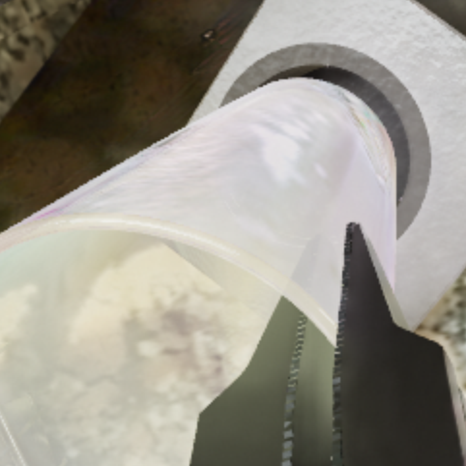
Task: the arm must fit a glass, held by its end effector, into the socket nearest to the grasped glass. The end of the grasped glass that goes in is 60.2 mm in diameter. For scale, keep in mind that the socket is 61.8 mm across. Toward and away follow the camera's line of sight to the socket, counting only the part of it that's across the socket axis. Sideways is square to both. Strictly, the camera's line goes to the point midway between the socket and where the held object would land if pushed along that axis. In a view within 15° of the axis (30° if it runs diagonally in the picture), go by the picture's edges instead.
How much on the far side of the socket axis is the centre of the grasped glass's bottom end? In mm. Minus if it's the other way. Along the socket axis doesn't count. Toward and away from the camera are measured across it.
-0.5

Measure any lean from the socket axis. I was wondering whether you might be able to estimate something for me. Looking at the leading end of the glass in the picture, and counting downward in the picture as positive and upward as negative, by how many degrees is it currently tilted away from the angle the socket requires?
-11.7°
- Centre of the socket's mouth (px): (317, 159)
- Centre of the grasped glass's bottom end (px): (308, 163)
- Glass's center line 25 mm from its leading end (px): (288, 195)
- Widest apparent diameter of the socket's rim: 187 px
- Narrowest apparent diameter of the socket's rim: 177 px
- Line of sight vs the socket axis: 17.5°
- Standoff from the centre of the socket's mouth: 12.3 mm
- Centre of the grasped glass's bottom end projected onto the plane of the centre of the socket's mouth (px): (318, 157)
